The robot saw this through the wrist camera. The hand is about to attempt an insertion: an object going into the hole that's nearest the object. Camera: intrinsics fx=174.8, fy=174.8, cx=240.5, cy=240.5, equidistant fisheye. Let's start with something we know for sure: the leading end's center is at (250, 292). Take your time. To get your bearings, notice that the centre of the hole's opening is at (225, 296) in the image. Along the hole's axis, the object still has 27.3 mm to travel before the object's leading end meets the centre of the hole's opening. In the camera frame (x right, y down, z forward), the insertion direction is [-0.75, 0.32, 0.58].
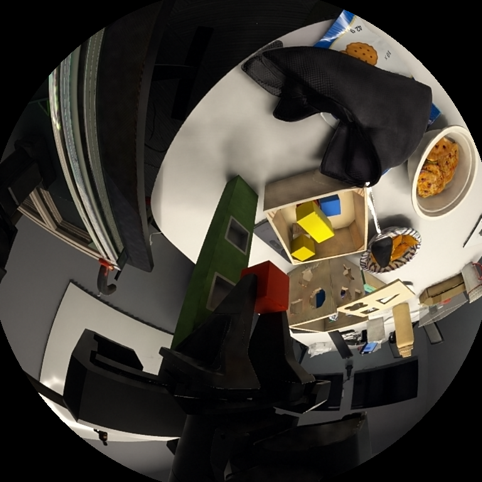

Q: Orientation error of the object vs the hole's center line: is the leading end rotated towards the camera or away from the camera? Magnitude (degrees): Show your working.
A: Leading end at (250, 292)
20 mm back along its center line: (271, 287)
If it were straight, that would be at (271, 288)
The difference has a component of 0.6 px towards the camera
At about 0.7 px/mm, that's 0.6 / 0.7 = 0.9 mm
Its back end leans asin(0.9 / 20) = 3° that way, so its leading end points away from the camera
Final answer: 3° away
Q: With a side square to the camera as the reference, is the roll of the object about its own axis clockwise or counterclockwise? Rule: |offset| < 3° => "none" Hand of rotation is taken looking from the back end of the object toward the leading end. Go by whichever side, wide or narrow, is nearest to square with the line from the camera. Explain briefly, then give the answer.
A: Across its leading end, its midline runs from (247, 309) to (252, 277)
Square to the camera, that would run from (254, 309) to (246, 275)
So it's rolled about 32° clockwise
Final answer: Clockwise
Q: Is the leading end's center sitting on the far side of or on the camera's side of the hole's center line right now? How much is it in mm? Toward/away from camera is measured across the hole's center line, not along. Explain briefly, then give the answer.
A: Leading end at (250, 292), hole at (225, 296)
Gap along the axis ≈ 27.3 mm
Pushed straight in, it lands at (226, 296)
Its miss has a component of 1.4 px away from the camera
Scale that way ≈ 0.81 px/mm
Offset = 1.4 / 0.81 = 1.7 mm
Final answer: 1.7 mm to the far side
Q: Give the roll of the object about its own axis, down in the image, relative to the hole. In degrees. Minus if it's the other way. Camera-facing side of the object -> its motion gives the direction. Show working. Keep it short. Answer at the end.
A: Across its leading end, its midline runs from (247, 309) to (252, 277)
Matched to the hole, that would run from (248, 309) to (252, 276)
So it's rolled about 2° up in the image
Final answer: -2
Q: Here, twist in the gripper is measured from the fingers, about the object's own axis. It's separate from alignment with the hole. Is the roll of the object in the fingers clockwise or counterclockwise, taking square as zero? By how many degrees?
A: 1° clockwise
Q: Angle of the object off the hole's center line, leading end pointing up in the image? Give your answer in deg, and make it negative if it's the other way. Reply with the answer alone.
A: -2
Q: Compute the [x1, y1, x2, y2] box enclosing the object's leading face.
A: [234, 269, 263, 314]
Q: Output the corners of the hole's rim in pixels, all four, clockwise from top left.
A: (216, 275), (238, 288), (233, 317), (208, 306)
